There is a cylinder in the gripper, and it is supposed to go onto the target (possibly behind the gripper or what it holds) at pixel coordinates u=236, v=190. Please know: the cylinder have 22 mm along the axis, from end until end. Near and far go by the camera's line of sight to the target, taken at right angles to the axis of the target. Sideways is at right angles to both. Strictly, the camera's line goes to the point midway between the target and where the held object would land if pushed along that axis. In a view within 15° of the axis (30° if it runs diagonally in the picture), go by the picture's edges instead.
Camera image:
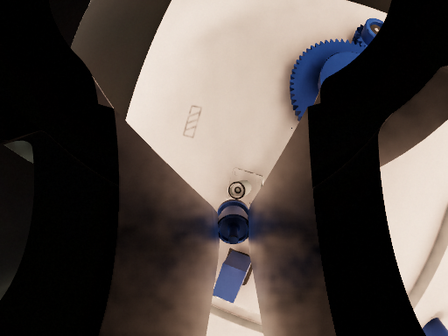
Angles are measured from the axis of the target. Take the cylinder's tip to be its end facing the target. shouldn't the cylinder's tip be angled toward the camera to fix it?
yes
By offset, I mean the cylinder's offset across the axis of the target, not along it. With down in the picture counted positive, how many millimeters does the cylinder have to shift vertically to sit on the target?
-8.4 mm
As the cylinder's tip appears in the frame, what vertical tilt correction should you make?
Tip tilted down
